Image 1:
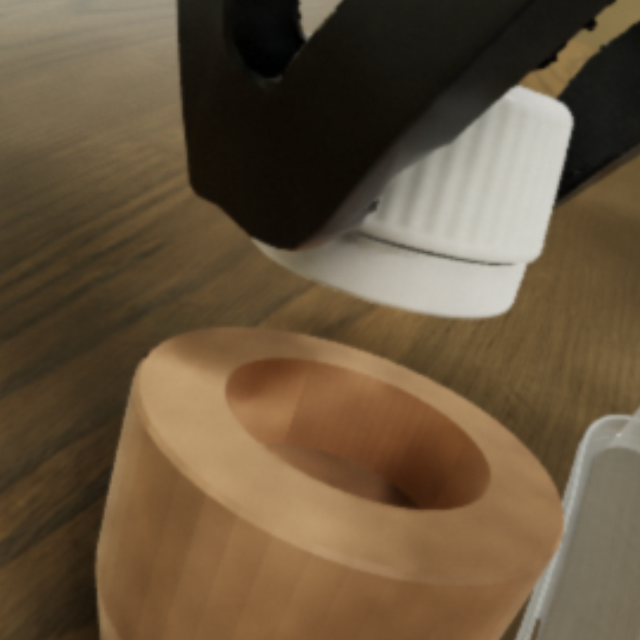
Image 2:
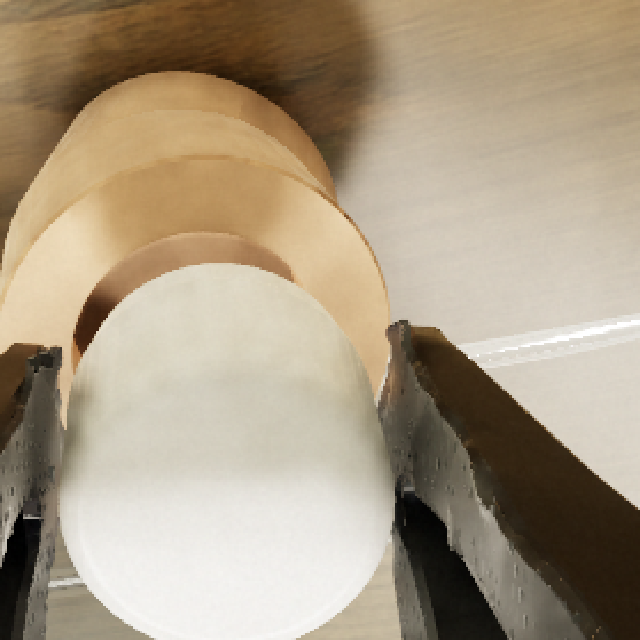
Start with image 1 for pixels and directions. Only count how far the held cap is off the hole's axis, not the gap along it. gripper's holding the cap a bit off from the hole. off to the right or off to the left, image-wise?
to the left
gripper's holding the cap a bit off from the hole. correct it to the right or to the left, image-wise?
to the right
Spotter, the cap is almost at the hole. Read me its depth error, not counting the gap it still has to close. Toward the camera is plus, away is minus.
-2.2 mm
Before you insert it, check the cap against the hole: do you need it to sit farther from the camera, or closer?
Closer
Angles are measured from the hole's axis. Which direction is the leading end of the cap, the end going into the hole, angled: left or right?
right
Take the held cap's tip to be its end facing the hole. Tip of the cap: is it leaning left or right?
Right.
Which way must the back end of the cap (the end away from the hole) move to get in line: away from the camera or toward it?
Away from the camera
